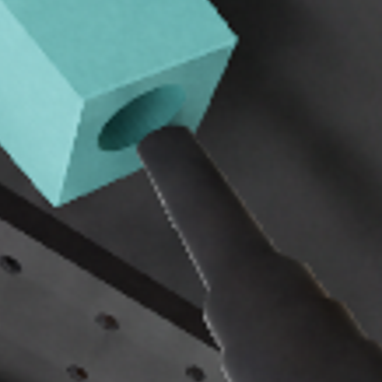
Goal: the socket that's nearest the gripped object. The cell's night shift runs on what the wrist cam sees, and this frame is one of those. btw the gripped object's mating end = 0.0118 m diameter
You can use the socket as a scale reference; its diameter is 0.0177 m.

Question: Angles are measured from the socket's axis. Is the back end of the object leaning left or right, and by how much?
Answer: Left, 8°
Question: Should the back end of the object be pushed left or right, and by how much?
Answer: Right, 8°
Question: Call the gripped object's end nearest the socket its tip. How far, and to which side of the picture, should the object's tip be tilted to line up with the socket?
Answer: 8° to the left
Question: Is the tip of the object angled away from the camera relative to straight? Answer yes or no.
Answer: yes
